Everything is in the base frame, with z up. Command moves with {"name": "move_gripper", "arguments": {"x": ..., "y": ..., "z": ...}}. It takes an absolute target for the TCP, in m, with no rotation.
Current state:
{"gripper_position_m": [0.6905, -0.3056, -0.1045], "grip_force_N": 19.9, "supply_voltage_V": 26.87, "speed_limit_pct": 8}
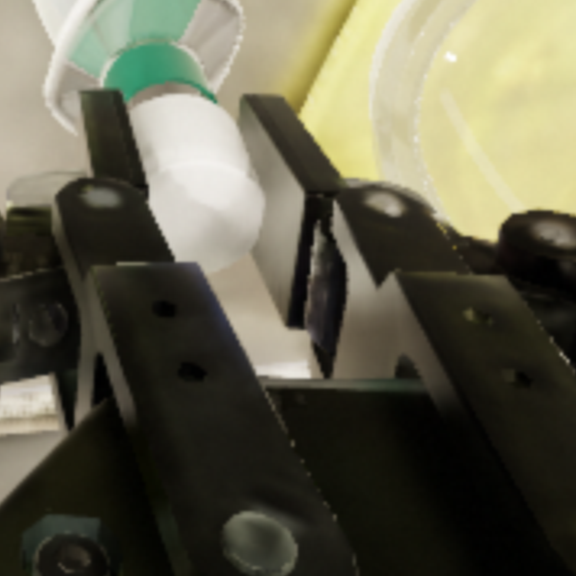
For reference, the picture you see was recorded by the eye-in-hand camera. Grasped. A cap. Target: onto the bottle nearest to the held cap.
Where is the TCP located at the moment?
[0.6905, -0.3056, -0.1045]
